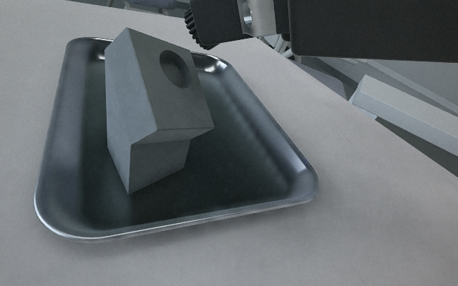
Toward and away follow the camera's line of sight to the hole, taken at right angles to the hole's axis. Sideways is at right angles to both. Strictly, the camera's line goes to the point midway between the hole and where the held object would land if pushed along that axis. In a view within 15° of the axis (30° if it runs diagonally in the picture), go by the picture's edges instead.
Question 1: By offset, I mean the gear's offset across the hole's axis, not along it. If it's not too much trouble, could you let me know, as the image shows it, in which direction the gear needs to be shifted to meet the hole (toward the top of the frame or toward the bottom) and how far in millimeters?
Toward the bottom of the frame, 8.6 mm
